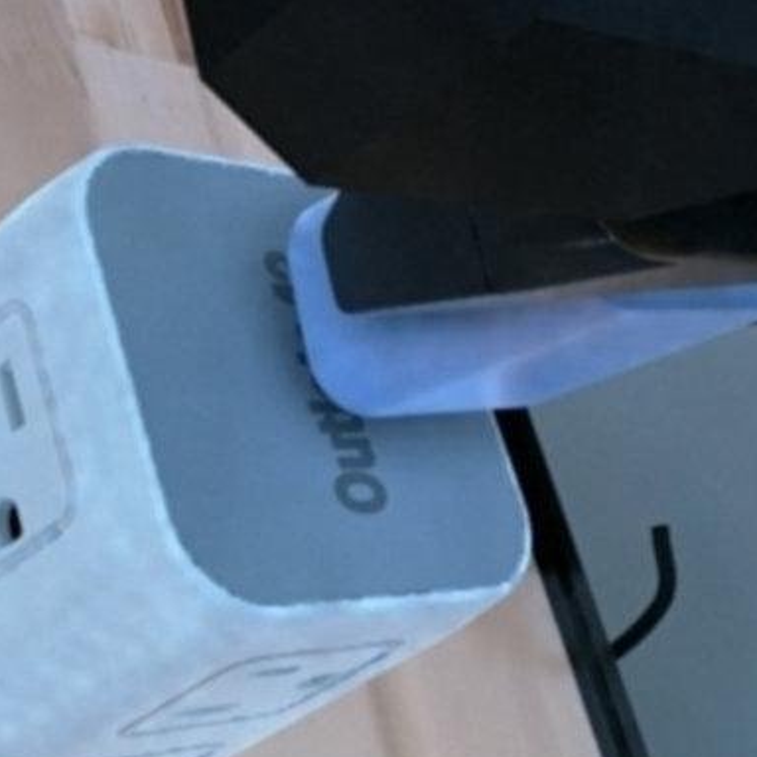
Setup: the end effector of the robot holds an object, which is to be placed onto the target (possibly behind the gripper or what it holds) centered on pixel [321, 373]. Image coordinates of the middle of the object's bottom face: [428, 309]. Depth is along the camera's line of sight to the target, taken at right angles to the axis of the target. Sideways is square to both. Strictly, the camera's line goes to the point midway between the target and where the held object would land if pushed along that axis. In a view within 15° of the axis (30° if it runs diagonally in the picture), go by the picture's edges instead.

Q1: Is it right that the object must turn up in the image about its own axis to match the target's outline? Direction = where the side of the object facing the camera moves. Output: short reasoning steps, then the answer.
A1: Across its leading end, its midline runs from [407, 207] to [451, 412]
Matched to the target, that would run from [410, 208] to [447, 412]
So it's rolled about 2° down in the image
=> yes
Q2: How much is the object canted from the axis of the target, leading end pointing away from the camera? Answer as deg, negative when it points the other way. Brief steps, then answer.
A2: Leading end at [428, 309]
10 mm back along its center line: [482, 284]
If it were straight, that would be at [483, 270]
The difference has a component of 7.8 px toward the camera
At about 4.55 px/mm, that's 7.8 / 4.55 = 1.7 mm
Its tail end leans asin(1.7 / 10) = 10° that way, so its leading end points away from the camera
=> +10
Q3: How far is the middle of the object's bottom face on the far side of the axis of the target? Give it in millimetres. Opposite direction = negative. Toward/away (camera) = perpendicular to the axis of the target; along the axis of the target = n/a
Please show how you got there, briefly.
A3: Leading end at [428, 309], target at [321, 373]
Gap along the axis ≈ 7.1 mm
Pushed straight on, it lands at [391, 335]
Its miss has a component of 79.5 px away from the camera
Scale that way ≈ 5.05 px/mm
Offset = 79.5 / 5.05 = 15.7 mm
=> +15.7
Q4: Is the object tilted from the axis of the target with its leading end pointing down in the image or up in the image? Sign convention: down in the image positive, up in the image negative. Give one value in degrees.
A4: -7
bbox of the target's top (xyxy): [50, 123, 559, 628]
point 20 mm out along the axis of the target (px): [433, 294]
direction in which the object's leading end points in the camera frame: [-0.69, 0.29, 0.66]
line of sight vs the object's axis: 45 degrees
